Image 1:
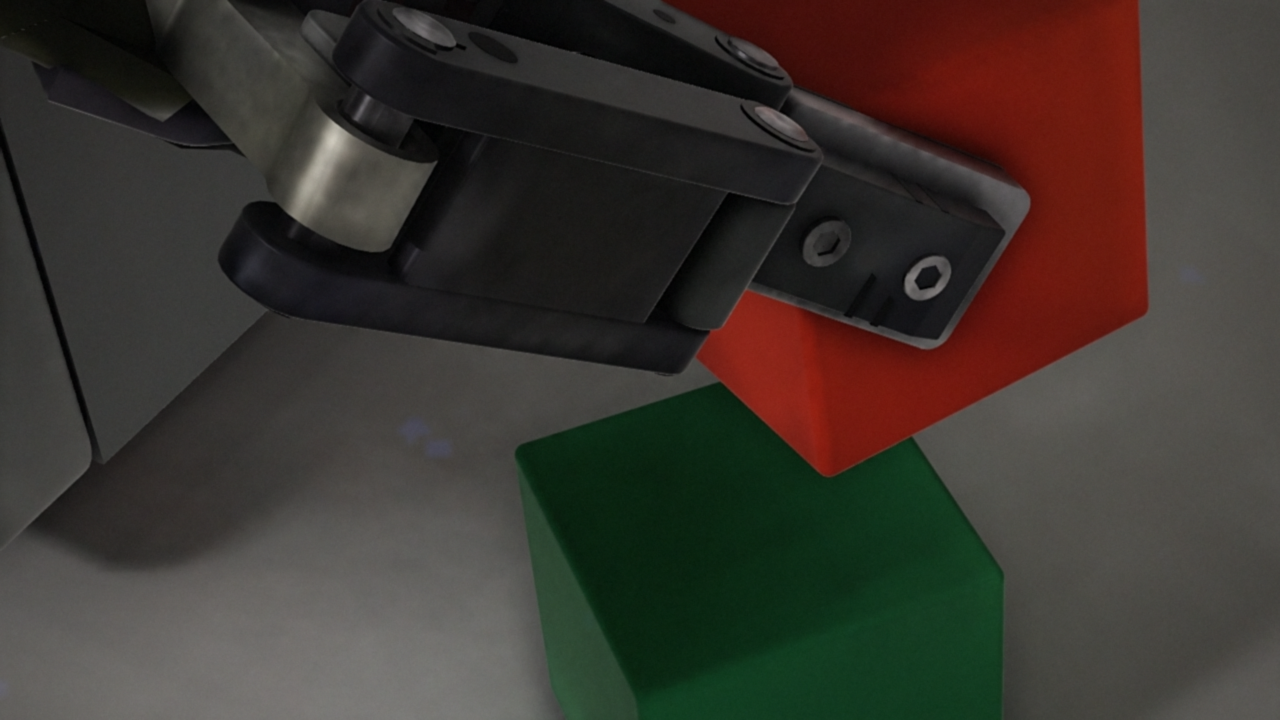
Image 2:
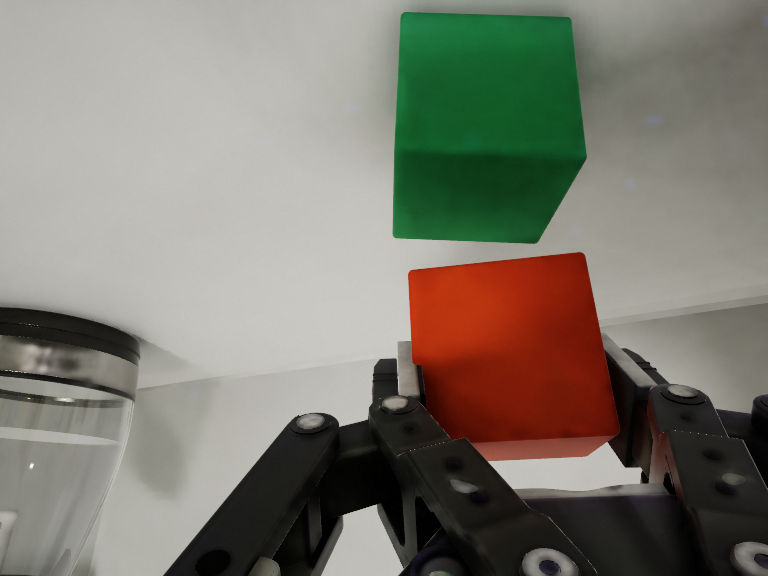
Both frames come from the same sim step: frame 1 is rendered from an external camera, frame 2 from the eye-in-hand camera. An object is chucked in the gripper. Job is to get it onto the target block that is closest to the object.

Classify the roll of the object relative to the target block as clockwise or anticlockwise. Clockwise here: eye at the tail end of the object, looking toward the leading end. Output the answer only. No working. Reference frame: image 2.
Anticlockwise
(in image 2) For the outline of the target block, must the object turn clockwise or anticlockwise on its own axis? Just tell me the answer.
Clockwise
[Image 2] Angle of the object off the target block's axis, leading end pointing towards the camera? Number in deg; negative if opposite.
-1
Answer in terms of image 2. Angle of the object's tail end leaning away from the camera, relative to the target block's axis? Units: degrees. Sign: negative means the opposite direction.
-1
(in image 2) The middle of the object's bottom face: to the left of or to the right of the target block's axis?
Right
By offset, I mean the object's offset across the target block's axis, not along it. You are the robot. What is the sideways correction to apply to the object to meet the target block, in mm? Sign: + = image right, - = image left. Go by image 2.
-4.7 mm
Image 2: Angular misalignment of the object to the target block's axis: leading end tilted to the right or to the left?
Left
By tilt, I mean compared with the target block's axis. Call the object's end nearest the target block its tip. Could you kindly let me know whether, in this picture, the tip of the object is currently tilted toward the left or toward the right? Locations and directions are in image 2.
The tip is tilted toward the left.
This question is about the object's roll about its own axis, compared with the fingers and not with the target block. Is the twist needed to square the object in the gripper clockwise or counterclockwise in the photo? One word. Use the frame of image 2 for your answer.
clockwise
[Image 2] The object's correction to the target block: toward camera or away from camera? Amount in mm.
Toward camera, 24.0 mm.
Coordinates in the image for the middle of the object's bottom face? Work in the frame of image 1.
(879, 304)
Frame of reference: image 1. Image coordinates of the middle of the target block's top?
(750, 505)
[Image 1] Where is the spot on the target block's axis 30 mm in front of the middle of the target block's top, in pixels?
(737, 331)
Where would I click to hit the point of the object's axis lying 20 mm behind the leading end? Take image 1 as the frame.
(865, 178)
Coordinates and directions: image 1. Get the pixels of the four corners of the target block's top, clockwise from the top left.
(509, 442), (849, 335), (1009, 573), (637, 699)
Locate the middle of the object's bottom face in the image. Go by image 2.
(493, 292)
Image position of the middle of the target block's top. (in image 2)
(476, 205)
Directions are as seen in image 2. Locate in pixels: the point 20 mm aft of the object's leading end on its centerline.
(500, 352)
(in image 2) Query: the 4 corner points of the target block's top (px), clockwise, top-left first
(393, 151), (589, 158), (537, 245), (391, 239)
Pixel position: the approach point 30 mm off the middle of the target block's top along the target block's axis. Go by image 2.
(477, 299)
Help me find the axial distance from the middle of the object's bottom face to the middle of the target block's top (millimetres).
18.7
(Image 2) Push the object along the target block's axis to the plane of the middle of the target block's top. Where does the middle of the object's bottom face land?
(492, 241)
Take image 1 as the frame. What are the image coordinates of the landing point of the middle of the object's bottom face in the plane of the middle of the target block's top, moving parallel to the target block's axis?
(883, 410)
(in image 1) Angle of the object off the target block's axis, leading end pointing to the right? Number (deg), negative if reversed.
+4
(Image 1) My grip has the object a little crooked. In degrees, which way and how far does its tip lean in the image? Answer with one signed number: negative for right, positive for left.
-4°
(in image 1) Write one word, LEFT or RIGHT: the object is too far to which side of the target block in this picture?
RIGHT
